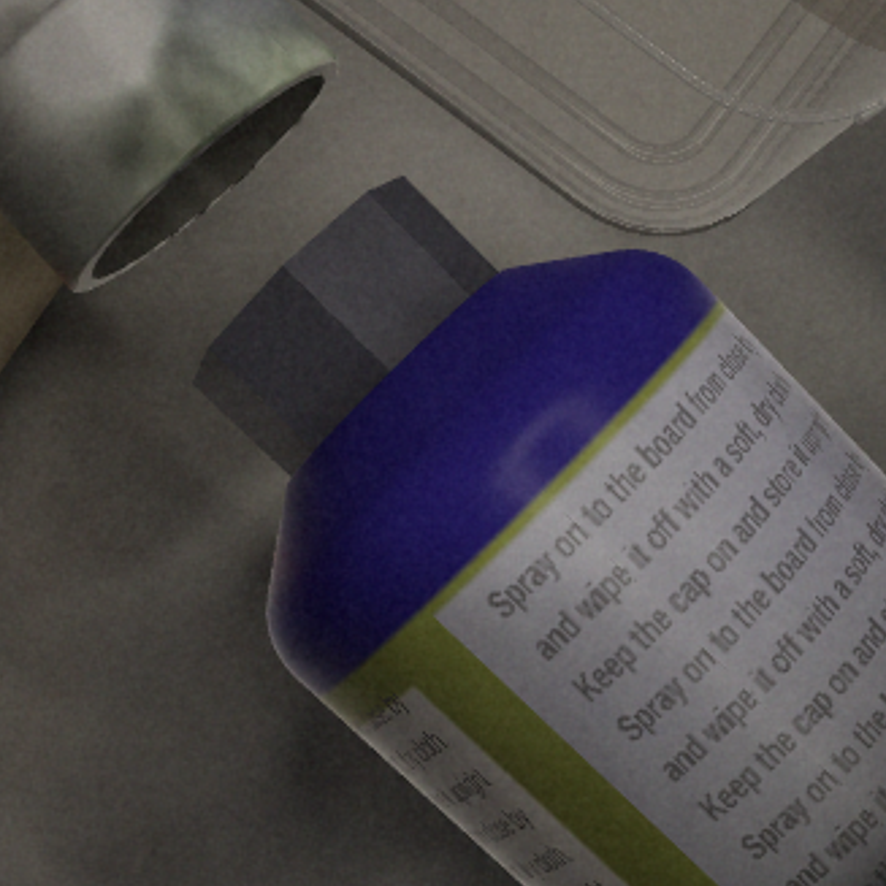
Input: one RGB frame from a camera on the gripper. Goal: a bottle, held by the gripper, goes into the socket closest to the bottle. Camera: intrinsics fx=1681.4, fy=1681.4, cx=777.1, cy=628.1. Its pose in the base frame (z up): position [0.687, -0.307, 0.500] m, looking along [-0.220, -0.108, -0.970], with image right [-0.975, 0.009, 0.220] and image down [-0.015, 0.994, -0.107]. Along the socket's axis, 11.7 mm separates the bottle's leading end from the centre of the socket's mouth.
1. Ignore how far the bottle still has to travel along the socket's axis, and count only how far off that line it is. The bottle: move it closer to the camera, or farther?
Farther

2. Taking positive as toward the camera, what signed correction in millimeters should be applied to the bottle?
-5.8 mm

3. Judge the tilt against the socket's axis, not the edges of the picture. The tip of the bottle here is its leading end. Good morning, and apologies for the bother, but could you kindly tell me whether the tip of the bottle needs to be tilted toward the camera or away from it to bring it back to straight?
Toward

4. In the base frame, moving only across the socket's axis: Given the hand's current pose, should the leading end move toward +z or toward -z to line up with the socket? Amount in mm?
-z, 5.6 mm

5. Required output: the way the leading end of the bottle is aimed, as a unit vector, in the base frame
[0.73, -0.67, 0.13]

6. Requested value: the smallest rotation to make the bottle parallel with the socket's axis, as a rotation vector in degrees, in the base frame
[-3, -3, -2]

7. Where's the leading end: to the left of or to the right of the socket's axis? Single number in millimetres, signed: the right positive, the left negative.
-0.3

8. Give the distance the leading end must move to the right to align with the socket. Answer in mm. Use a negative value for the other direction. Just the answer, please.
0.3

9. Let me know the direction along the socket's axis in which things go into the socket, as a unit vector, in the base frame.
[0.69, -0.69, 0.20]

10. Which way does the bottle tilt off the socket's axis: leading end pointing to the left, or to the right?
Left

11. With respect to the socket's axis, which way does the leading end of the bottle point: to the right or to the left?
Left
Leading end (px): (298, 278)
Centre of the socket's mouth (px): (209, 177)
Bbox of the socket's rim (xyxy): [91, 74, 324, 278]
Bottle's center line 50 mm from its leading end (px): (699, 672)
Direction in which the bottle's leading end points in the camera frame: [-0.69, -0.69, -0.21]
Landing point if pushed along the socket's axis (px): (200, 172)
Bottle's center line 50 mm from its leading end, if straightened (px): (675, 686)
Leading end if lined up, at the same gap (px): (303, 279)
